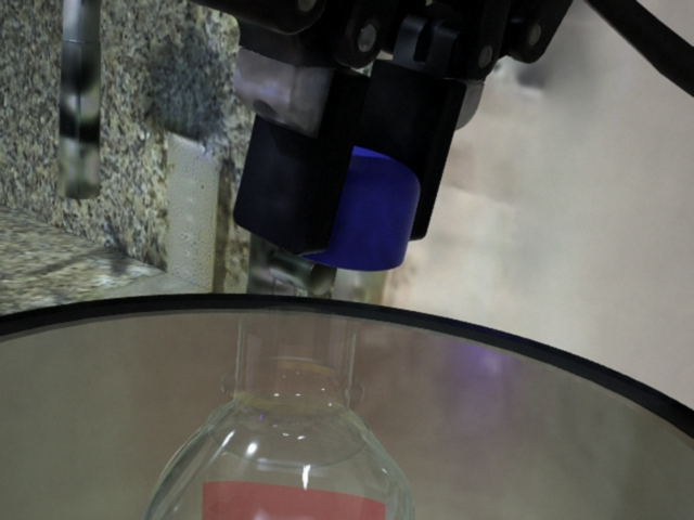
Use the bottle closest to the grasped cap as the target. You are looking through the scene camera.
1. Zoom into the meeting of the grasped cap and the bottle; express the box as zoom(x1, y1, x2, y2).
zoom(170, 160, 500, 490)
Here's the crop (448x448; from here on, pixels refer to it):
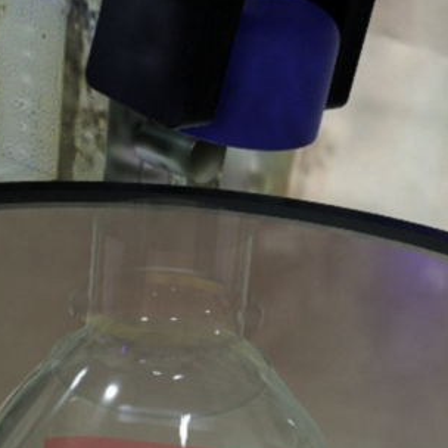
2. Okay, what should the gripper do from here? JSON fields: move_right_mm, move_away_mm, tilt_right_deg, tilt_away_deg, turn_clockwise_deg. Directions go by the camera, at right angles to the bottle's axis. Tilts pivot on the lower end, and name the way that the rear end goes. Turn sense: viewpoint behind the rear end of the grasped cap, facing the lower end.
{"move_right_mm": -6.6, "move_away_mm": -9.5, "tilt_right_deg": -8, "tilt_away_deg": 4, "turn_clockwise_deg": 0}
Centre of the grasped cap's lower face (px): [224, 114]
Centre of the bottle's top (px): [173, 223]
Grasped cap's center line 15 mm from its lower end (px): [244, 27]
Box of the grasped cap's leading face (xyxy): [130, 79, 316, 152]
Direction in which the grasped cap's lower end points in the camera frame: [-0.22, 0.92, 0.32]
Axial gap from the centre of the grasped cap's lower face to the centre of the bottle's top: 16.3 mm
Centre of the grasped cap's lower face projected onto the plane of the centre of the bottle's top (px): [215, 208]
